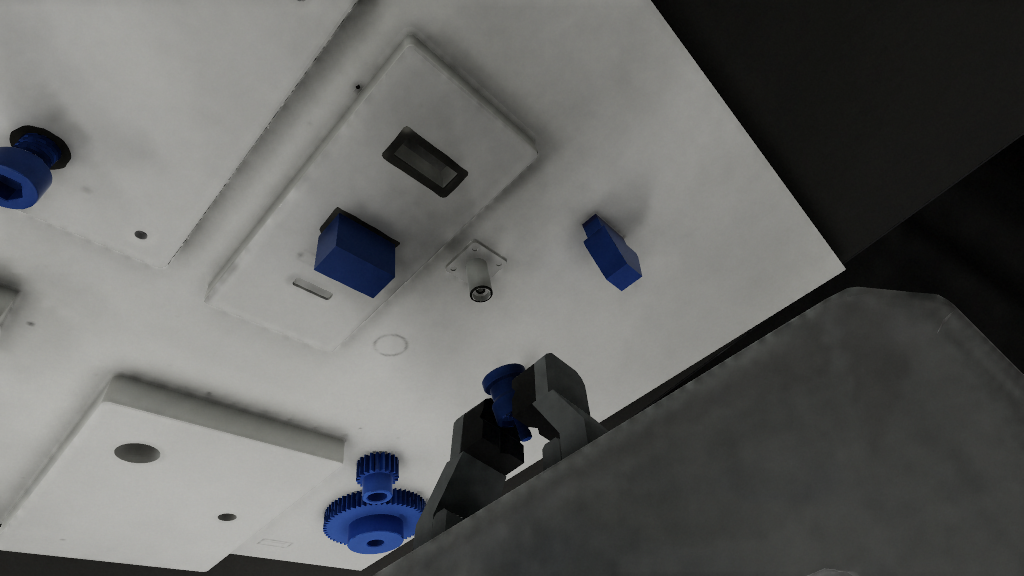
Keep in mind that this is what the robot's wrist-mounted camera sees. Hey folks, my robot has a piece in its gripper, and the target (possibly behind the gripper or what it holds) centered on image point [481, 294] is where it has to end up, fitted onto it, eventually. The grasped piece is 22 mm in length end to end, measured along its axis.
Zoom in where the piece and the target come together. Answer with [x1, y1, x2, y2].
[390, 220, 620, 450]
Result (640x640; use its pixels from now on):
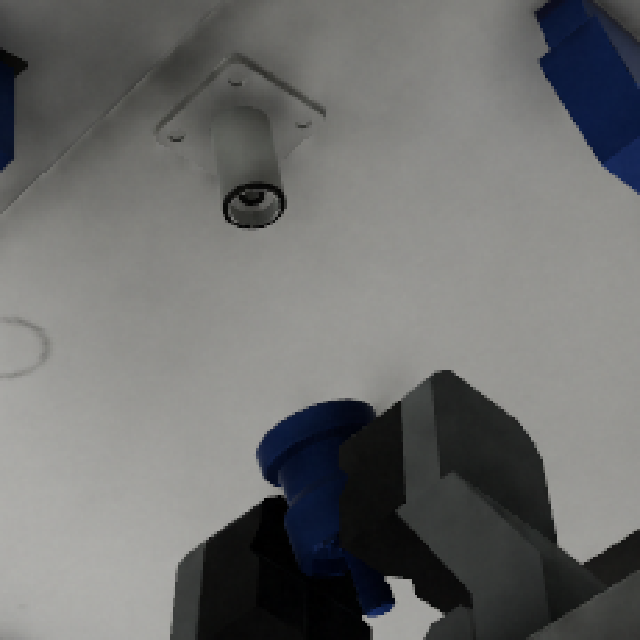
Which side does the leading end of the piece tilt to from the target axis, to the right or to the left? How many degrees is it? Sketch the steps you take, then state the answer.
Leading end at (314, 431)
20 mm back along its center line: (375, 588)
If it were straight, that would be at (343, 582)
The difference has a component of 31.5 px to the right
At about 9.24 px/mm, that's 31.5 / 9.24 = 3.4 mm
Its rear end leans asin(3.4 / 20) = 10° that way, so its leading end points to the left
Answer: 10 deg left
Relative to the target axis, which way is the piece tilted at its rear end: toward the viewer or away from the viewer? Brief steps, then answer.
If it were straight, the piece would be seen about 54° from end-on
It's seen about 66° from end-on
Its rear end leans 66 - 54 = 12° away from the viewer, so its leading end points toward the viewer
Answer: away
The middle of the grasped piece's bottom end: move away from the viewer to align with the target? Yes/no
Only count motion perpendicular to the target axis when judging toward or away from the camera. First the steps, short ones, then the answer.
Leading end at (314, 431), target at (254, 208)
Gap along the axis ≈ 32.6 mm
Pushed straight on, it lands at (276, 232)
Its miss has a component of 27.5 px away from the viewer
Scale that way ≈ 5.3 px/mm
Offset = 27.5 / 5.3 = 5.2 mm
Answer: no
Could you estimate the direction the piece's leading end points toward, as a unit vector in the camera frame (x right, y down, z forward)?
[-0.35, -0.77, 0.53]
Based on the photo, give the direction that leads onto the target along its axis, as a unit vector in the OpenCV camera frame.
[-0.17, -0.69, 0.70]
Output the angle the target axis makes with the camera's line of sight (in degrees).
45
